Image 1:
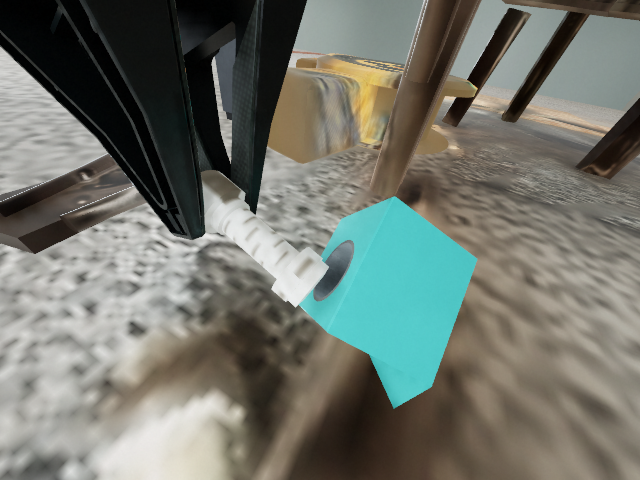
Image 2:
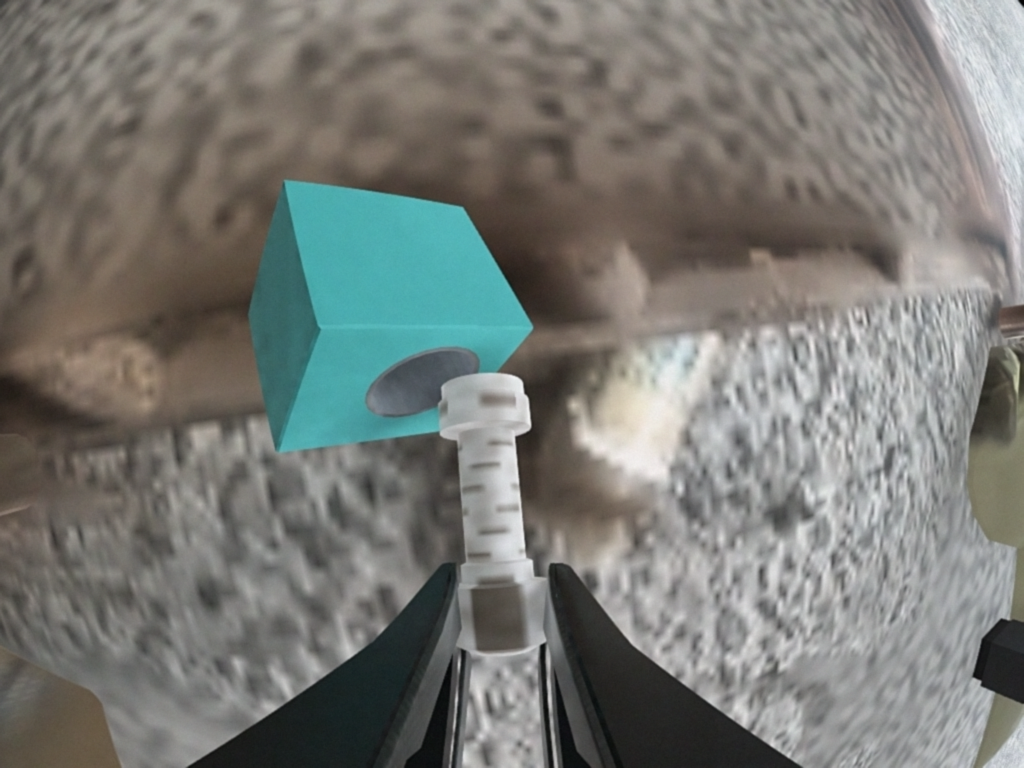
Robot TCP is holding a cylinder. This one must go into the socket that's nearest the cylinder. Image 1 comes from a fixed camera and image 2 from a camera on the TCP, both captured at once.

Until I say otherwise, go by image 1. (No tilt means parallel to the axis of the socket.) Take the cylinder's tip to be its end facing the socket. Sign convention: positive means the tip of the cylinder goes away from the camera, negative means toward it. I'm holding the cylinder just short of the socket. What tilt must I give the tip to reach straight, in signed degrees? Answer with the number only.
19
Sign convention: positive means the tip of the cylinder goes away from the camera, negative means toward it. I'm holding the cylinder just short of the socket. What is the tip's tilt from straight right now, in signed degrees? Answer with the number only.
-19
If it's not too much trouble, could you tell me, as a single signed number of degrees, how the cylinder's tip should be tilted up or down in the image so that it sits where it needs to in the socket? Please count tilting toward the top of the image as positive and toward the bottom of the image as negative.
+10°
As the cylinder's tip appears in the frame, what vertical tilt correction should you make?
Tip tilted up
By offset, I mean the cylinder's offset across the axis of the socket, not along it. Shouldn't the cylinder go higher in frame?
Yes
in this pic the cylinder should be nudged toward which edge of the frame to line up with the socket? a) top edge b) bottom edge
a
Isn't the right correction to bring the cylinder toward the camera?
No
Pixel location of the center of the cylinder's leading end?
(313, 287)
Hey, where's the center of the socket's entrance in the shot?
(332, 269)
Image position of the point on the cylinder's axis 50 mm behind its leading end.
(207, 196)
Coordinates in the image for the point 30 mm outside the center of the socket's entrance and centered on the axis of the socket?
(261, 226)
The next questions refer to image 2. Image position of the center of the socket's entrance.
(423, 384)
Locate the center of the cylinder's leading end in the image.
(481, 384)
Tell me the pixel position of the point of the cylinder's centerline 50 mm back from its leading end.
(502, 629)
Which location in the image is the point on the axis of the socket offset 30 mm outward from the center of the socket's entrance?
(480, 515)
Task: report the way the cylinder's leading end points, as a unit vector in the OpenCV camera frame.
[-0.09, -0.95, 0.31]
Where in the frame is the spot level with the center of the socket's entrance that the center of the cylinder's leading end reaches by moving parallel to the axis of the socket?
(472, 365)
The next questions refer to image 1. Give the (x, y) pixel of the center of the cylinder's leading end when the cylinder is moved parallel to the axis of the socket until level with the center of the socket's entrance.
(326, 294)
